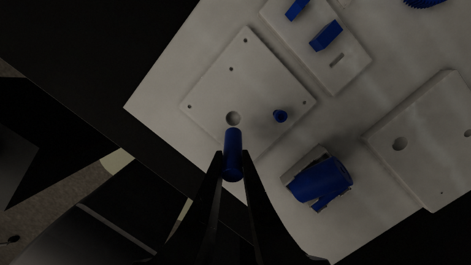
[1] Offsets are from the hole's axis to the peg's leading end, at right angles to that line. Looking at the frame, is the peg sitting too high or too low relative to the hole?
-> Too low
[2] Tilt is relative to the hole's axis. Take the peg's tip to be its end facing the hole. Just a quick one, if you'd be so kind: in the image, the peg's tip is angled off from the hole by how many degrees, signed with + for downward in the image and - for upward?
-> -21°
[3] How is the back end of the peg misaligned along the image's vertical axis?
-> Tilted down
